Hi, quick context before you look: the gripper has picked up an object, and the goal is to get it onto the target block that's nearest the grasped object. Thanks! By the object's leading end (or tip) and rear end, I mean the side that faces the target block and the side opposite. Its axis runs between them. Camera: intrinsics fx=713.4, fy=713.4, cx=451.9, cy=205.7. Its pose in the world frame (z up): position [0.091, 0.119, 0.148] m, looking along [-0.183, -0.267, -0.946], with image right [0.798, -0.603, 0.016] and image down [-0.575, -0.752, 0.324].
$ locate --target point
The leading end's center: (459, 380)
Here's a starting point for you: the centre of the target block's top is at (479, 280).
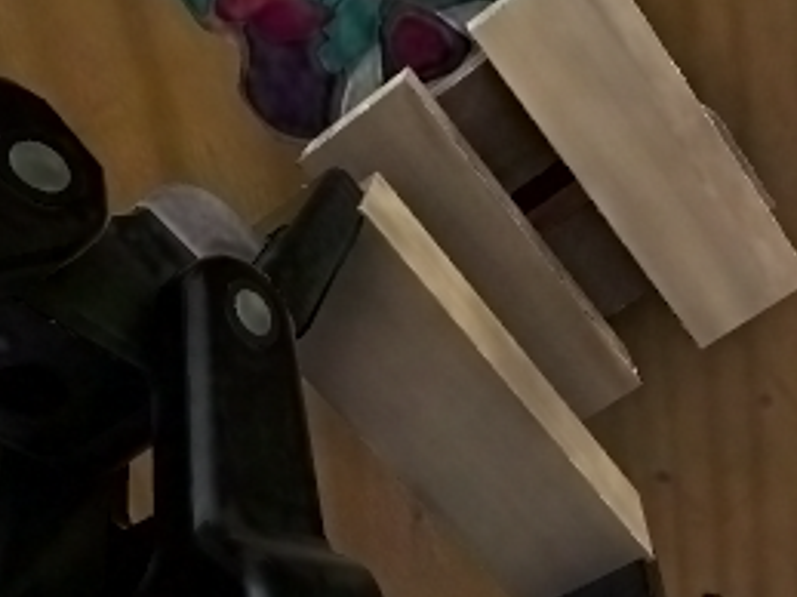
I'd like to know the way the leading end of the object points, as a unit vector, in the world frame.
[0.09, 0.00, -1.00]
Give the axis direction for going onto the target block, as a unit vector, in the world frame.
[0.00, 0.00, -1.00]
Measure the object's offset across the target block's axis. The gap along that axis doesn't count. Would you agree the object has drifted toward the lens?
No
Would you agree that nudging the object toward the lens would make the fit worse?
No
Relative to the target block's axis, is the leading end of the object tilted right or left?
Right
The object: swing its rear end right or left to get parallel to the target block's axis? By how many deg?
Right, 4°
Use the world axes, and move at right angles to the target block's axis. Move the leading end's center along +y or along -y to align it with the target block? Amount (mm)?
+y, 6.7 mm
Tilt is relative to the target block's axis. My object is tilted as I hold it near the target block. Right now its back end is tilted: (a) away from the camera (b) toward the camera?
a
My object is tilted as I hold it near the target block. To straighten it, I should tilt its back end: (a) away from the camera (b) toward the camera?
b
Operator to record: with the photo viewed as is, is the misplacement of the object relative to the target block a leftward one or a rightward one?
Leftward
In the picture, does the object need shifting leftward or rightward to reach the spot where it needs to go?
It needs shifting rightward.
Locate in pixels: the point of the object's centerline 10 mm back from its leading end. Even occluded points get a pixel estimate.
(456, 418)
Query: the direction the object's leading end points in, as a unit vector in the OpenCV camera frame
[0.06, -0.37, 0.93]
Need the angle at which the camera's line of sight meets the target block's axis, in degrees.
25°
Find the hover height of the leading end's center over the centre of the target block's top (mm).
15.4 mm
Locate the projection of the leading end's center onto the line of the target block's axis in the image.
(484, 319)
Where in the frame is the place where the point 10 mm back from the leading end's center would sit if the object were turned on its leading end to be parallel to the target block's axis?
(461, 415)
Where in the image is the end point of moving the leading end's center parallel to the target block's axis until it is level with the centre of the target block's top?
(457, 335)
